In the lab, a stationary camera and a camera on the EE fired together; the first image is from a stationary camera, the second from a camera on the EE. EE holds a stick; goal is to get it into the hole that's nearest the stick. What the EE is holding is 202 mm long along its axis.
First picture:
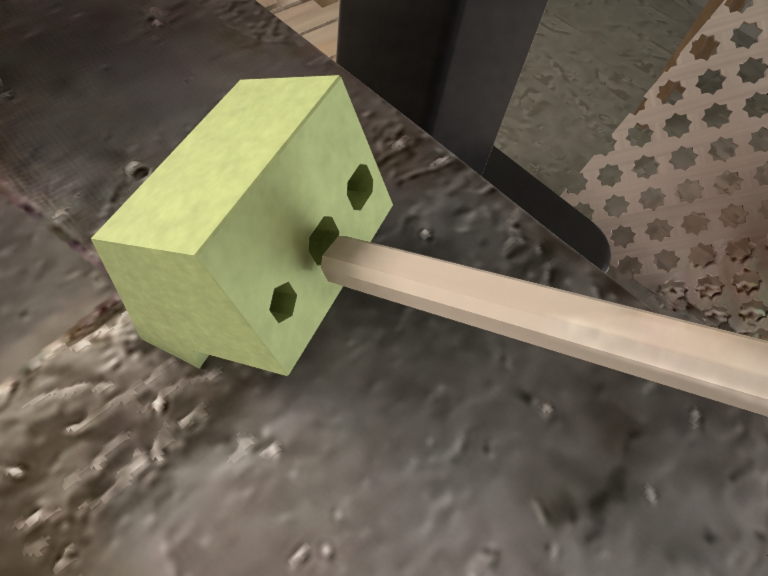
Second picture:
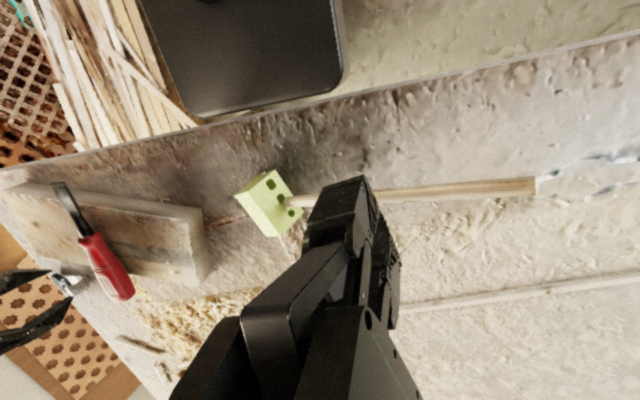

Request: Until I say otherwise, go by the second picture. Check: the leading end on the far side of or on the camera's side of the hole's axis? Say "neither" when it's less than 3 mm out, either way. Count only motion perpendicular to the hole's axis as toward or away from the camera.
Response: neither
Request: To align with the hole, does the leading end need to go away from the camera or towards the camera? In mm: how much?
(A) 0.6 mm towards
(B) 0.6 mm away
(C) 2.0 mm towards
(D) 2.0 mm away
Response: C
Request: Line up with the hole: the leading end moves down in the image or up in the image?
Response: Up
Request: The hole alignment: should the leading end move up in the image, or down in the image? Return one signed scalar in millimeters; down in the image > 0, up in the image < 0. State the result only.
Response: -4.4
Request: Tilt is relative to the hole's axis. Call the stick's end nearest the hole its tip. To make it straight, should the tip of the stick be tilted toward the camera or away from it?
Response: The tip should be tilted 4° away from the camera.
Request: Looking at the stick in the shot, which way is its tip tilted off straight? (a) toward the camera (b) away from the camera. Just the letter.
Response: a
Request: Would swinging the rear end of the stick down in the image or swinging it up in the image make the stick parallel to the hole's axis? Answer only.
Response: Up
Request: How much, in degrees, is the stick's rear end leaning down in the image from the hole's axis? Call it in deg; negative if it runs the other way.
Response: 5
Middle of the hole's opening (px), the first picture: x=324, y=240
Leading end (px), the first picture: x=337, y=258
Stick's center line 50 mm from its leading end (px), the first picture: x=544, y=316
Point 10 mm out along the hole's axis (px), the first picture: x=359, y=245
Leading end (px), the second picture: x=287, y=202
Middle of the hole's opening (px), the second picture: x=281, y=199
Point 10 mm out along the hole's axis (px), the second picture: x=286, y=197
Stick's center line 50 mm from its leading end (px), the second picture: x=321, y=199
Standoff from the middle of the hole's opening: 6.5 mm
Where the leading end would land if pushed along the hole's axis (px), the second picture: x=283, y=202
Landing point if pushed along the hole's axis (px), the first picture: x=314, y=255
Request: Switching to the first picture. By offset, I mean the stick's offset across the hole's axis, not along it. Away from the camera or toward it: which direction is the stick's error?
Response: Toward the camera.
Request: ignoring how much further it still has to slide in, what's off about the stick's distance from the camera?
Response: it's too close
